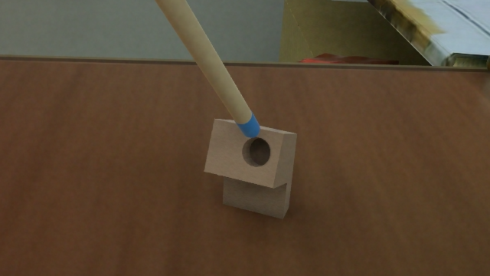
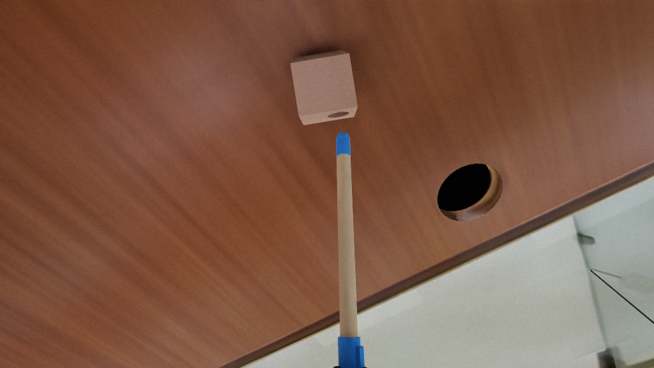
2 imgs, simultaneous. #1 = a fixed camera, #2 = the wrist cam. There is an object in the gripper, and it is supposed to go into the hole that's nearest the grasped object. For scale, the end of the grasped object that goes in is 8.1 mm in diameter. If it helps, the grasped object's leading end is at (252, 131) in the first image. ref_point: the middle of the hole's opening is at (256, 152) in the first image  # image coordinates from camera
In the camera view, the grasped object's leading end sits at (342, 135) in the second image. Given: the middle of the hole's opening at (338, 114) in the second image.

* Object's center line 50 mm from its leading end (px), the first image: (212, 68)
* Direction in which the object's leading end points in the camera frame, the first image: [0.29, 0.43, 0.85]
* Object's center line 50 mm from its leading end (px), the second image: (345, 218)
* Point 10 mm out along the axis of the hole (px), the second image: (340, 131)
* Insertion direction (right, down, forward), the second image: [-0.16, -0.99, -0.02]
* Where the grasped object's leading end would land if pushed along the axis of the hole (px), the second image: (339, 111)
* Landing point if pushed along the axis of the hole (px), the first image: (260, 131)

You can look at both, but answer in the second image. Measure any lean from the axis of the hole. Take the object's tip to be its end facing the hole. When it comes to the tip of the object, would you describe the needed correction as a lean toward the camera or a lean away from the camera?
Toward

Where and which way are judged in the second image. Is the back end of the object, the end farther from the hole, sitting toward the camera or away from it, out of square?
Toward the camera

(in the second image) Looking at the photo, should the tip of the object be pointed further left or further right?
It should be pointed further left.

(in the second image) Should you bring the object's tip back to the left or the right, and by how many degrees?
The left, 6°

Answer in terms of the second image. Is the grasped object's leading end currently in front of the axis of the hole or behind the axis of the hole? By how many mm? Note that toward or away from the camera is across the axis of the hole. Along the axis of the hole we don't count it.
In front, 9.4 mm

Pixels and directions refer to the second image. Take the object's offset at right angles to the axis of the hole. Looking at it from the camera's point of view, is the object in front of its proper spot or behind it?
front

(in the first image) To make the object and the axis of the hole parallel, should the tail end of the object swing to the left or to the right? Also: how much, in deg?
Right, 2 degrees

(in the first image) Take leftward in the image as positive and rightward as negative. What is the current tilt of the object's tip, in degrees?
-2°
